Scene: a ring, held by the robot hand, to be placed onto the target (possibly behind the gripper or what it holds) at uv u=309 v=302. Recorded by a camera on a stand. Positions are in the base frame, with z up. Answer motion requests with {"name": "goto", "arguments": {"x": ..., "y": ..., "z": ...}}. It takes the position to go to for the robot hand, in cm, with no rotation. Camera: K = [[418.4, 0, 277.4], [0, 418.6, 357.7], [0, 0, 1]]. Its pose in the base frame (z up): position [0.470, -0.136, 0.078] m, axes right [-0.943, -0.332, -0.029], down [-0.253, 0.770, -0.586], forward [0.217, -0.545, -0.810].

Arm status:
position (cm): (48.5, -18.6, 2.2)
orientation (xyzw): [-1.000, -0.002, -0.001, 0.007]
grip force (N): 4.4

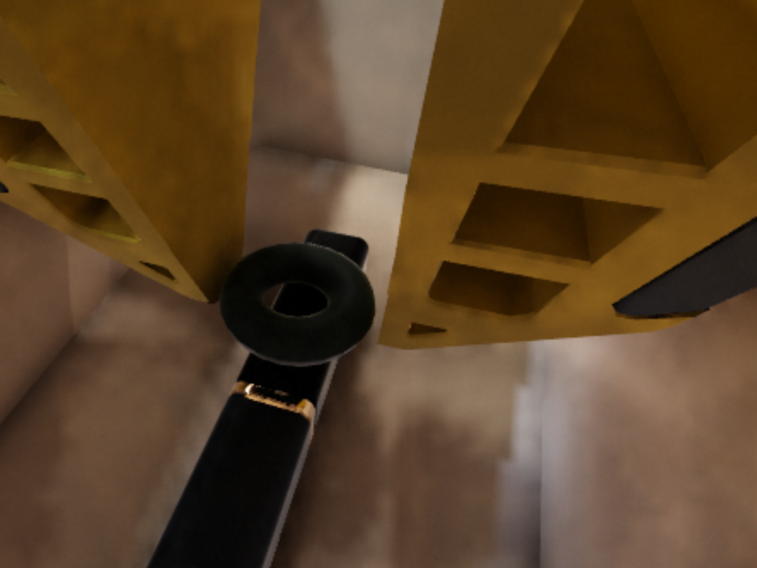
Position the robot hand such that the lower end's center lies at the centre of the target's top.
{"name": "goto", "arguments": {"x": 48.5, "y": -19.3, "z": 1.8}}
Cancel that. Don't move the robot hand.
{"name": "goto", "arguments": {"x": 48.5, "y": -18.6, "z": 2.2}}
